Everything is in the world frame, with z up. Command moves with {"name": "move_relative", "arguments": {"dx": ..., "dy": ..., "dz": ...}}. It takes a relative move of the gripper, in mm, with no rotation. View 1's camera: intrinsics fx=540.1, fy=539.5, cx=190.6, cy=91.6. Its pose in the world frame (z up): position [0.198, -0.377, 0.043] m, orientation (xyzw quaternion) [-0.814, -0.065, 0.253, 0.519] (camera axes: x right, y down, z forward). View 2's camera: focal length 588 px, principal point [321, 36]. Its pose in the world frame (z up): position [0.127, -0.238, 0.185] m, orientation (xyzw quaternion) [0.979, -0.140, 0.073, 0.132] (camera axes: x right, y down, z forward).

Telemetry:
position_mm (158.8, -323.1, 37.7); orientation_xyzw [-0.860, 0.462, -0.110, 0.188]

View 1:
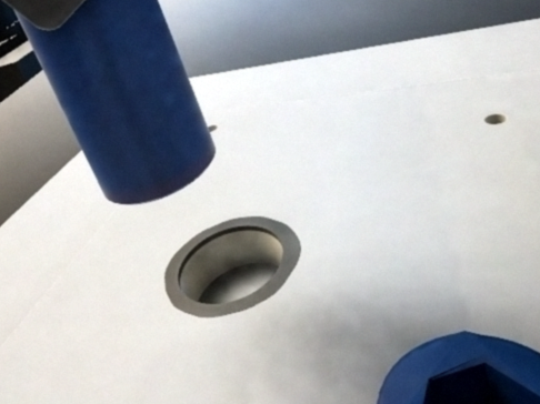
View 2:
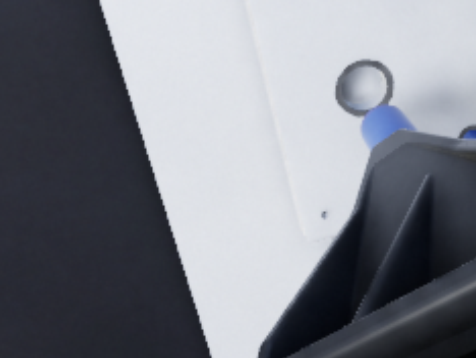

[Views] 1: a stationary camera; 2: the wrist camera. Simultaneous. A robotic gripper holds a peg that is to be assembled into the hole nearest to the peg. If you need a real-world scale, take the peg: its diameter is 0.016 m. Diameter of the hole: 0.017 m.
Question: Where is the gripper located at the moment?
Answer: (158.8, -323.1, 37.7)
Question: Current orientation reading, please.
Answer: [-0.860, 0.462, -0.110, 0.188]
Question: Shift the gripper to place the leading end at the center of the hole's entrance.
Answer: {"name": "move_relative", "arguments": {"dx": 0.5, "dy": 6.1, "dz": -21.4}}
